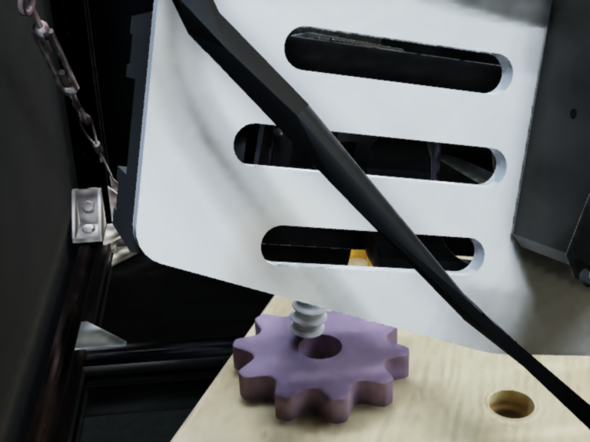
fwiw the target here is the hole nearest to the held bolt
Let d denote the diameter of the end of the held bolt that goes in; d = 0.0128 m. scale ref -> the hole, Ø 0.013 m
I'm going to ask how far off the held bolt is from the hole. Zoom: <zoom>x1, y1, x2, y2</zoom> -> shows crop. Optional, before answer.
<zoom>240, 280, 360, 400</zoom>
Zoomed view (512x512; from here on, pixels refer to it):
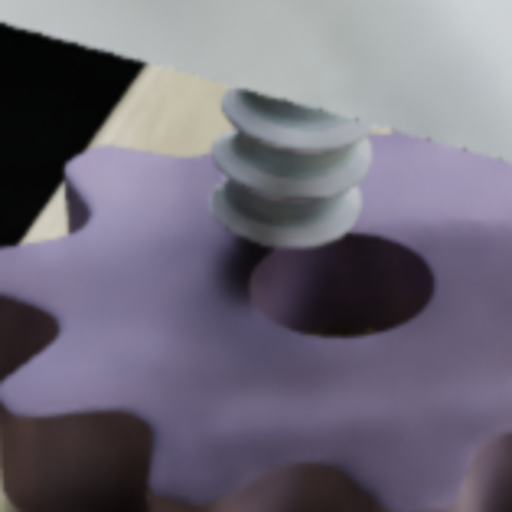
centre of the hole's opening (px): (341, 283)
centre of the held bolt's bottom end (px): (281, 217)
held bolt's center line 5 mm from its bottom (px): (294, 157)
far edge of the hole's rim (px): (339, 231)
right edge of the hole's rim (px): (434, 280)
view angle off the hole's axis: 56°
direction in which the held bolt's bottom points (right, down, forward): [-0.17, 0.90, 0.40]
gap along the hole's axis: 3.7 mm
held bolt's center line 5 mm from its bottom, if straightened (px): (279, 158)
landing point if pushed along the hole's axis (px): (283, 260)
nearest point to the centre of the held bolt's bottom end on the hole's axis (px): (340, 239)

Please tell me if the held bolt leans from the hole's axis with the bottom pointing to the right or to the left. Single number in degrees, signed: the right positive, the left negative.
-12

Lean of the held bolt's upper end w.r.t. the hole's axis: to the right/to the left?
right

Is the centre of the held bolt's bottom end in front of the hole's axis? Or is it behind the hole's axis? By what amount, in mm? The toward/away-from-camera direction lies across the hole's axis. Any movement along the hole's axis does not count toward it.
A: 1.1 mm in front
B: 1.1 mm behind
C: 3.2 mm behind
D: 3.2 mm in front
C

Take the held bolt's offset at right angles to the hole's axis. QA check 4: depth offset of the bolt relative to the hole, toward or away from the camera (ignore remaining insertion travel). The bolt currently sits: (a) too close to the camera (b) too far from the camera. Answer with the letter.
b

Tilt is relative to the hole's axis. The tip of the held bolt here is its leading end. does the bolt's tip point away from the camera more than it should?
no

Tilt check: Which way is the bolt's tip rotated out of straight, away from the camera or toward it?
The tip is rotated 2° toward the camera.

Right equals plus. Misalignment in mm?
-4.2 mm
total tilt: 12°
